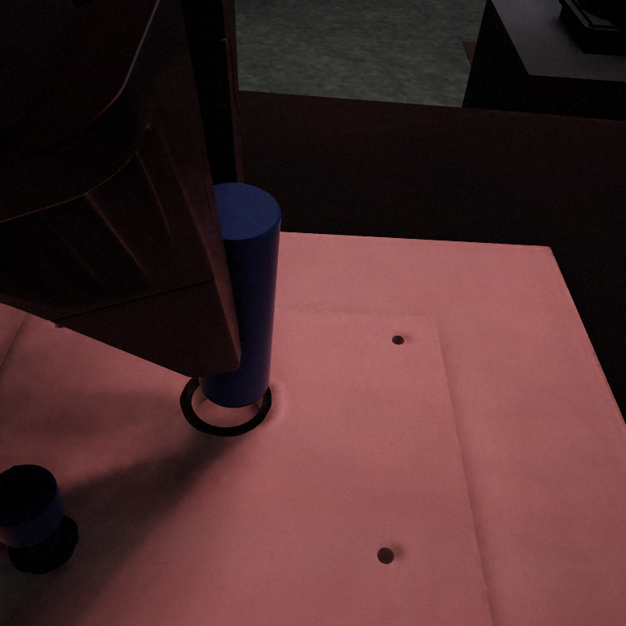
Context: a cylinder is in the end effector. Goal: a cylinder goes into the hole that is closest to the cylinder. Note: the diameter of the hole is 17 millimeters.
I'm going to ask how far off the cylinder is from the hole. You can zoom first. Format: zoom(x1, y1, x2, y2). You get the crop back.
zoom(20, 120, 390, 490)
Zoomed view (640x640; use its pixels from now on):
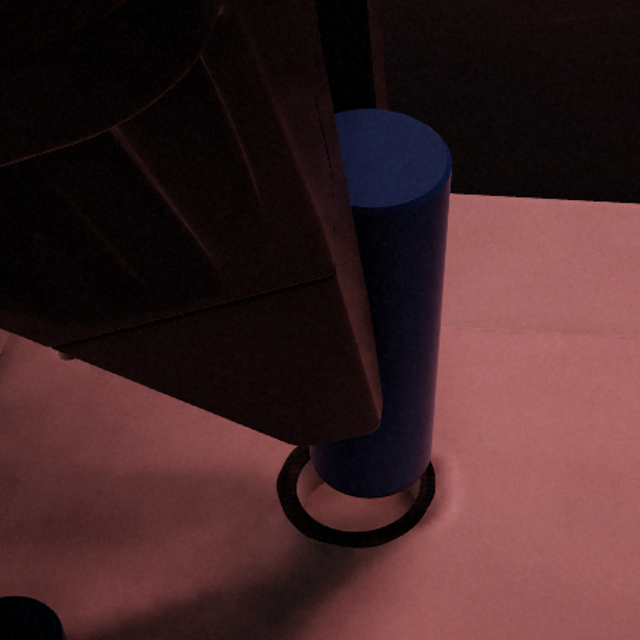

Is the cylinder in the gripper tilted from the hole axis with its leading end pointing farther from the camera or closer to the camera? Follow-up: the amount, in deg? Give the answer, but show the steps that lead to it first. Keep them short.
If it were straight, the cylinder would be seen about 41° from end-on
It's seen about 35° from end-on
Its tail end leans 41 - 35 = 6° closer to the camera, so its leading end points farther from the camera
=> farther, 6°

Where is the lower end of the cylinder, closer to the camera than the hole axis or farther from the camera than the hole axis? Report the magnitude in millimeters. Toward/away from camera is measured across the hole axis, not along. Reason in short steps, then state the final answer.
Leading end at (371, 449), hole at (358, 482)
Gap along the axis ≈ 11.2 mm
Pushed straight in, it lands at (373, 502)
Its miss has a component of 21.6 px closer to the camera
Scale that way ≈ 5.69 px/mm
Offset = 21.6 / 5.69 = 3.8 mm
=> closer, 3.8 mm

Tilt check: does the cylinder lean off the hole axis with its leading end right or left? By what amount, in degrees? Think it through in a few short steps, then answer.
Leading end at (371, 449)
30 mm back along its center line: (371, 291)
If it were straight, that would be at (365, 273)
The difference has a component of 5.2 px right
At about 9.09 px/mm, that's 5.2 / 9.09 = 0.6 mm
Its tail end leans asin(0.6 / 30) = 1° that way, so its leading end points left
=> left, 1°

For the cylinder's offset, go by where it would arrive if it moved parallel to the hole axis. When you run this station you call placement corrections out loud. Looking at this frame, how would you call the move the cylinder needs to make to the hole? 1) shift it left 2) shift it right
1
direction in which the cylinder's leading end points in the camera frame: [-0.09, 0.66, 0.75]
